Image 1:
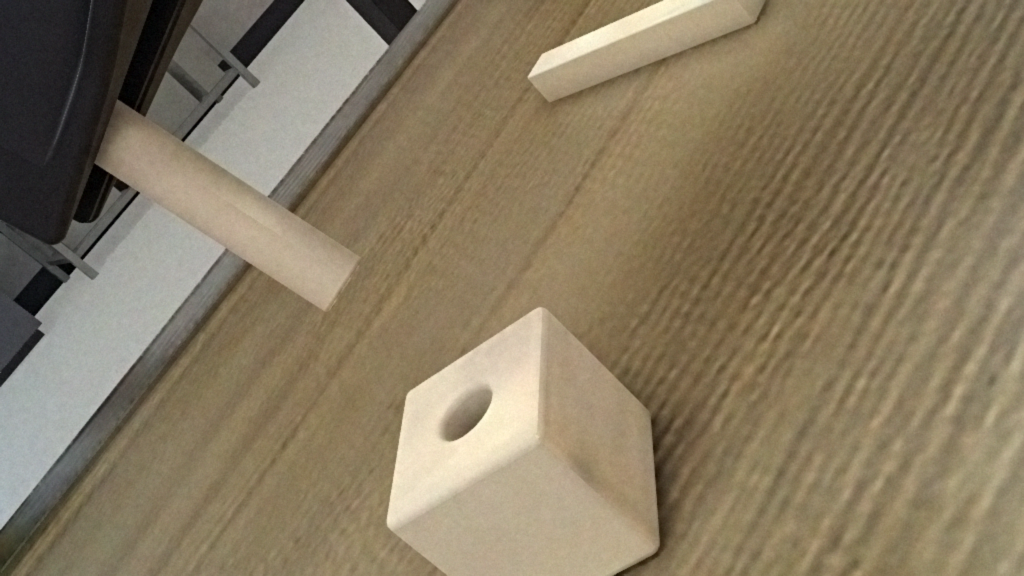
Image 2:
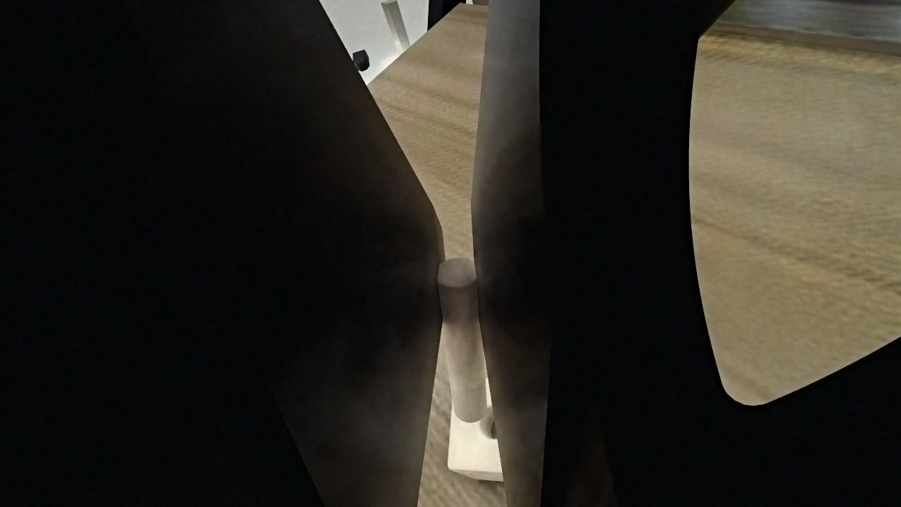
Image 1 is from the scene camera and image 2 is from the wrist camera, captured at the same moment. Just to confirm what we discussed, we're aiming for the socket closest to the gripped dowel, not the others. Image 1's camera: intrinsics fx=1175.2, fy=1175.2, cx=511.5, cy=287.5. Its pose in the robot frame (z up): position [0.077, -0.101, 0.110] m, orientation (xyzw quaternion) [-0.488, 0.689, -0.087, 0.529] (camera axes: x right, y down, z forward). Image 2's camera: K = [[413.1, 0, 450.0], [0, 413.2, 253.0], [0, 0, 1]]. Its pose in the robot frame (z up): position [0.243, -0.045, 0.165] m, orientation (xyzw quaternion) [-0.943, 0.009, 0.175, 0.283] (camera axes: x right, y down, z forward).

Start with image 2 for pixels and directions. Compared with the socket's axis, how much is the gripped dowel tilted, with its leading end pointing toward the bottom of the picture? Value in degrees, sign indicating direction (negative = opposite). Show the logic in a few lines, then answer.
Leading end at (470, 407)
30 mm back along its center line: (462, 332)
If it were straight, that would be at (427, 373)
The difference has a component of 40.6 px toward the top of the picture
At about 4.47 px/mm, that's 40.6 / 4.47 = 9.1 mm
Its tail end leans asin(9.1 / 30) = 18° that way, so its leading end points toward the bottom of the picture
So: 18
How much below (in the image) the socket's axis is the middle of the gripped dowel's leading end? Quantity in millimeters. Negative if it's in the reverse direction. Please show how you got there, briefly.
Leading end at (470, 407), socket at (494, 421)
Gap along the axis ≈ 26.8 mm
Pushed straight in, it lands at (495, 428)
Its miss has a component of 6.4 px toward the bottom of the picture
Scale that way ≈ 3.34 px/mm
Offset = 6.4 / 3.34 = 1.9 mm
So: 1.9
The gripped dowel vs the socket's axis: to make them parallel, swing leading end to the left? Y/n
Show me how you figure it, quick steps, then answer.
Leading end at (470, 407)
30 mm back along its center line: (462, 332)
If it were straight, that would be at (427, 373)
The difference has a component of 31.4 px to the right
At about 4.4 px/mm, that's 31.4 / 4.4 = 7.1 mm
Its tail end leans asin(7.1 / 30) = 14° that way, so its leading end points to the left
So: No
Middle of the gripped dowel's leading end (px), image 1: (345, 286)
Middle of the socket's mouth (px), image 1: (463, 410)
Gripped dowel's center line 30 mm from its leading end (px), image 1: (157, 164)
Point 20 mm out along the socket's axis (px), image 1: (369, 326)
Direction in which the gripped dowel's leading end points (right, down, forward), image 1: [0.83, 0.55, 0.09]
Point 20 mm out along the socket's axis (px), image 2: (476, 406)
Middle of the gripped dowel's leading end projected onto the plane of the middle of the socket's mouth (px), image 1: (473, 402)
